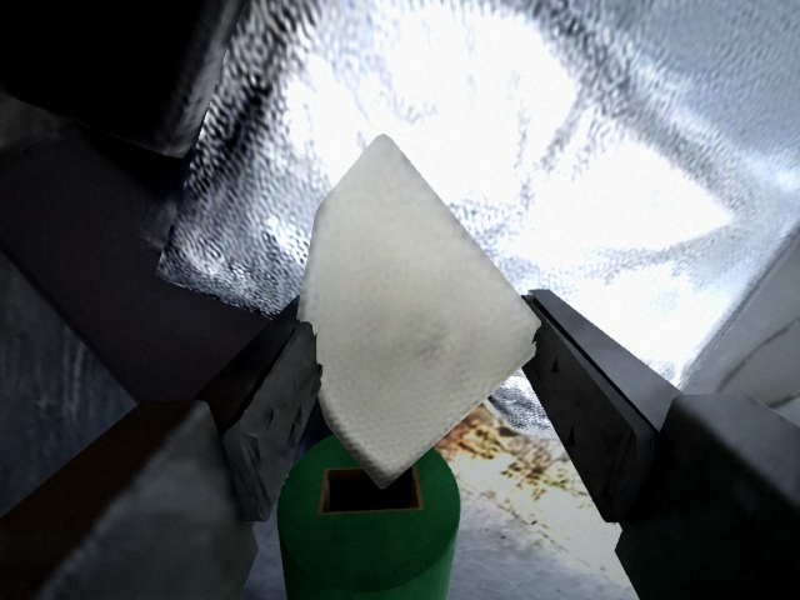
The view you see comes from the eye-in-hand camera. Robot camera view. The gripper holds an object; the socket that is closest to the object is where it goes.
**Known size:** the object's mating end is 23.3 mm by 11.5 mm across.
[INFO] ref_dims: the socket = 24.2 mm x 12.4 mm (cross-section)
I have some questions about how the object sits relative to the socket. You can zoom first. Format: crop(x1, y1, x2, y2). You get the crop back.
crop(180, 100, 620, 540)
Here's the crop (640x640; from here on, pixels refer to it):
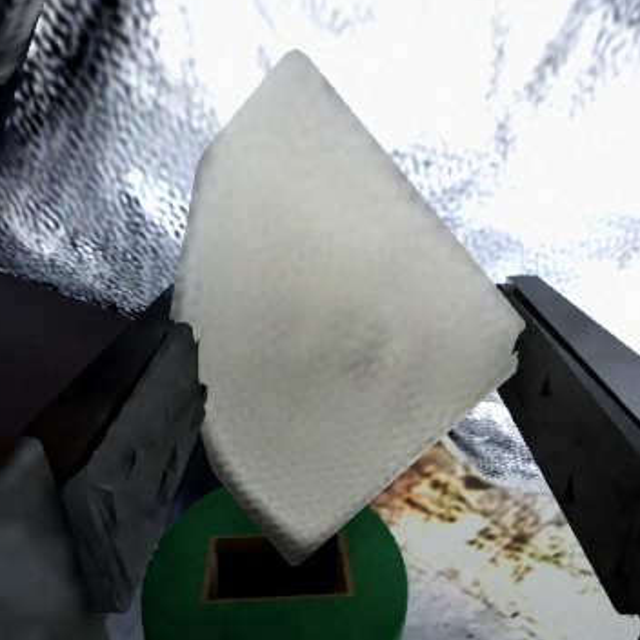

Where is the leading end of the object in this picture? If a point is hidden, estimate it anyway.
(297, 536)

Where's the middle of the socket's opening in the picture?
(278, 564)

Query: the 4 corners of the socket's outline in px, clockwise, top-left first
(215, 538), (338, 533), (347, 592), (206, 600)

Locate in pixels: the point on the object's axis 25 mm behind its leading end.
(302, 425)

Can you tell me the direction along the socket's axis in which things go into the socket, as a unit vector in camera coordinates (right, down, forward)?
[-0.04, 0.94, 0.35]

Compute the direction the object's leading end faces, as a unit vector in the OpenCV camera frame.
[-0.05, 0.91, 0.40]

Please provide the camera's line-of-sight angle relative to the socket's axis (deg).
39 degrees

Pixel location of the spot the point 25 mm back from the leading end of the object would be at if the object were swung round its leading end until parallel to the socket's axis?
(300, 419)

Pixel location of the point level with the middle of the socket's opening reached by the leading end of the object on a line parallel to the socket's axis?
(296, 566)

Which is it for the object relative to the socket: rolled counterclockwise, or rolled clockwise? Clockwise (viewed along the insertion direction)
Clockwise

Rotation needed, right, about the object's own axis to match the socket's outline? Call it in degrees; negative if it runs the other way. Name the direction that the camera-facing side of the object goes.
+7

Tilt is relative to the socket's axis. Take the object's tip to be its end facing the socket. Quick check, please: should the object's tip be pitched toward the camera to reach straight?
Yes

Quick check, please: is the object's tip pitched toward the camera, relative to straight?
No

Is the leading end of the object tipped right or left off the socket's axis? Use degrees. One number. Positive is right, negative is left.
0

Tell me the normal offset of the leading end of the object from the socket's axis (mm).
3.3 mm
